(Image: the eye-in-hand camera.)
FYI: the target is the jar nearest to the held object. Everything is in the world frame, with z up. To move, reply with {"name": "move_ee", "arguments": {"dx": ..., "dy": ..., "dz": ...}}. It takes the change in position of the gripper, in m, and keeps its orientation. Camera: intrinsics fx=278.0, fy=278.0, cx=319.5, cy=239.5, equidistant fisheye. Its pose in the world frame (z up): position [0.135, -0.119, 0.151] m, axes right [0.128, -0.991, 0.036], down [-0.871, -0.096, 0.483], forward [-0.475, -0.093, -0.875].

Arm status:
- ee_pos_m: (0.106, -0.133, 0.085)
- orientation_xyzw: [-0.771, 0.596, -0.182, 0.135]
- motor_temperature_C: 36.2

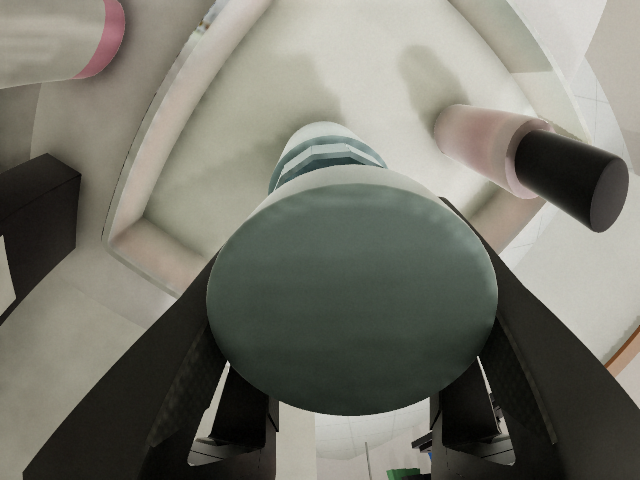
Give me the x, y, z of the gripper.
(0.106, -0.133, 0.085)
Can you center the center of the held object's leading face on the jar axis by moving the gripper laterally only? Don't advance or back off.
{"name": "move_ee", "arguments": {"dx": 0.000, "dy": 0.001, "dz": 0.000}}
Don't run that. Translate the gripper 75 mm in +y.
{"name": "move_ee", "arguments": {"dx": 0.000, "dy": 0.075, "dz": 0.000}}
